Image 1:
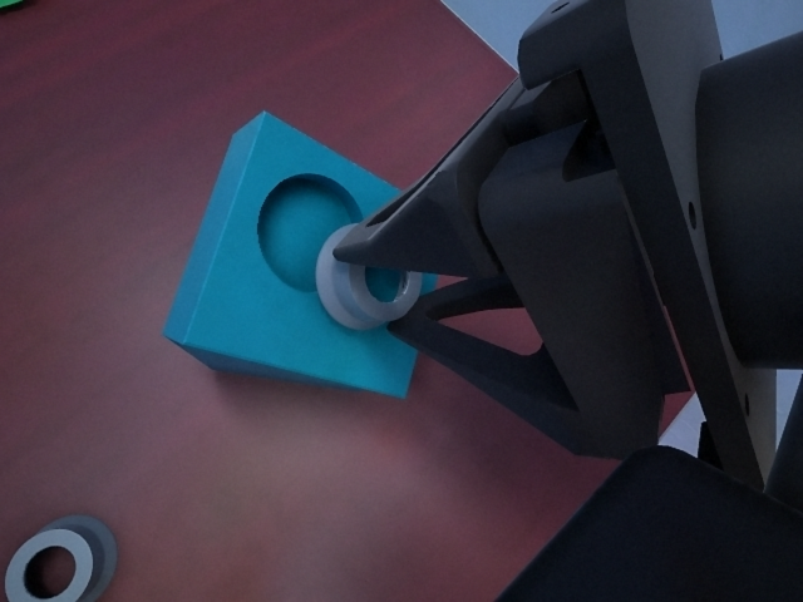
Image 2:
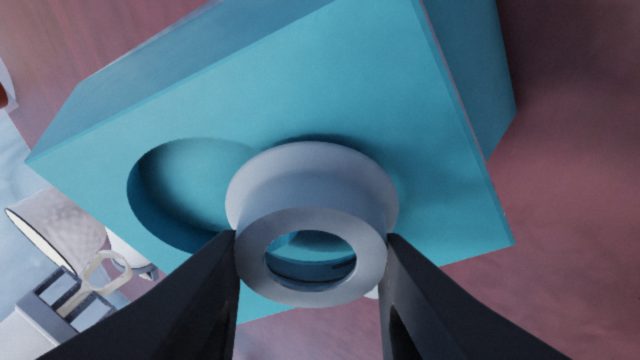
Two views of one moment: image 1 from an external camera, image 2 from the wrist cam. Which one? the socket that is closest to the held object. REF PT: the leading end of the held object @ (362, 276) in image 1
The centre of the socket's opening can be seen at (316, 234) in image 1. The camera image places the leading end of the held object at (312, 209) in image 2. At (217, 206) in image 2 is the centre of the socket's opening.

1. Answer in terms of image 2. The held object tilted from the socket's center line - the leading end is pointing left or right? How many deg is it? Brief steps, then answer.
Leading end at (312, 209)
10 mm back along its center line: (311, 243)
If it were straight, that would be at (311, 245)
The difference has a component of 0.5 px left
At about 4.8 px/mm, that's 0.5 / 4.8 = 0.1 mm
Its rear end leans asin(0.1 / 10) = 1° that way, so its leading end points right
=> right, 1°
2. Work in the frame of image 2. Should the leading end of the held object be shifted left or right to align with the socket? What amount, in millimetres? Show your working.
Leading end at (312, 209), socket at (217, 206)
Gap along the axis ≈ 3.2 mm
Pushed straight in, it lands at (312, 199)
Its miss has a component of 93.3 px right
Scale that way ≈ 4.39 px/mm
Offset = 93.3 / 4.39 = 21.3 mm
=> left, 21.3 mm
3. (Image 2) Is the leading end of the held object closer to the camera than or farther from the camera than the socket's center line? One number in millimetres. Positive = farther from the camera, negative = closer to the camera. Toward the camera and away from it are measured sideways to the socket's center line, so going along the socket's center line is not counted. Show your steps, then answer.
Image 2: leading end at (312, 209), socket at (217, 206)
Image 1: leading end at (362, 276), socket at (316, 234)
Let g be the gap along the axis, d the offset away from image 2's camera, and s the offset to the right in image 2
s ≈ 21.3 mm
In image 2 it looks -3.5 mm out along the axis: 0.74 g + 0.66 d - 0.08 s = -3.5
In image 1 it looks 13.2 mm out along the axis: 0.46 g - 0.83 d + 0.32 s = 13.2
Solving: g = 3.0 mm, d = -6.0 mm
=> -6.0
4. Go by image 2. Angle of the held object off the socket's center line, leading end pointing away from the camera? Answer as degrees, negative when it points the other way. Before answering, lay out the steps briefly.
If it were straight, the held object would be seen about 47° from end-on
It's seen about 44° from end-on
Its rear end leans 47 - 44 = 3° closer to the camera, so its leading end points farther from the camera
=> 3
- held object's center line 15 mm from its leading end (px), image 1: (387, 275)
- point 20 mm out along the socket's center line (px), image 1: (345, 229)
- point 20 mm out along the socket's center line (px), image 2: (201, 278)
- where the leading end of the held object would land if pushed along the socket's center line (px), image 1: (357, 276)
